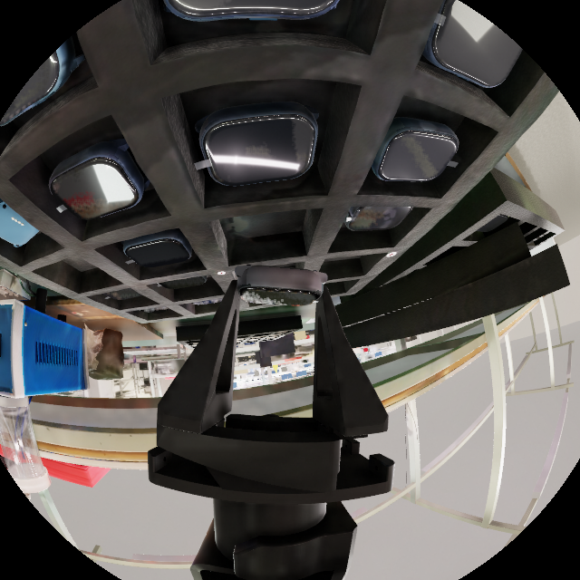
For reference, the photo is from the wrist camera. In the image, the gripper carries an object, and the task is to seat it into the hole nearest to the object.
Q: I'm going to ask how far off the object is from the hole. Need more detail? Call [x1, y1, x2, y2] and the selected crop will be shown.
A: [80, 110, 340, 370]
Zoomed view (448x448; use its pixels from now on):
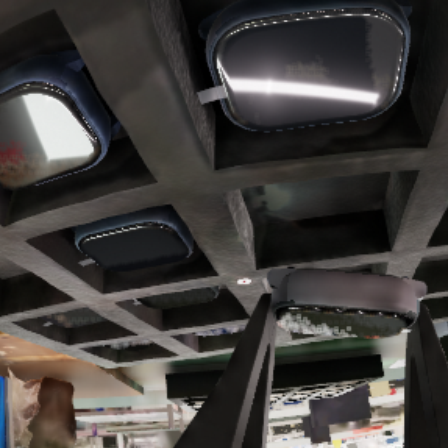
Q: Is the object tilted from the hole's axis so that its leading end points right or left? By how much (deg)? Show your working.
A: Leading end at (344, 284)
10 mm back along its center line: (343, 313)
If it were straight, that would be at (349, 312)
The difference has a component of 6.3 px left
At about 3.11 px/mm, that's 6.3 / 3.11 = 2.0 mm
Its rear end leans asin(2.0 / 10) = 12° that way, so its leading end points right
Answer: right, 12°
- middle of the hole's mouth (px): (322, 226)
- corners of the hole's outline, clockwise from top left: (220, 191), (420, 168), (391, 252), (254, 269)
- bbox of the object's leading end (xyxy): [284, 261, 414, 302]
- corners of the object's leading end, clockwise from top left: (284, 261), (414, 272), (391, 302), (287, 293)
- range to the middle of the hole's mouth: 14.0 cm
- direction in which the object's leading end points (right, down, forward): [0.04, -0.96, 0.27]
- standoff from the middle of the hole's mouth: 22.4 mm
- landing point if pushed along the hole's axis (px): (335, 224)
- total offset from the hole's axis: 4.4 mm
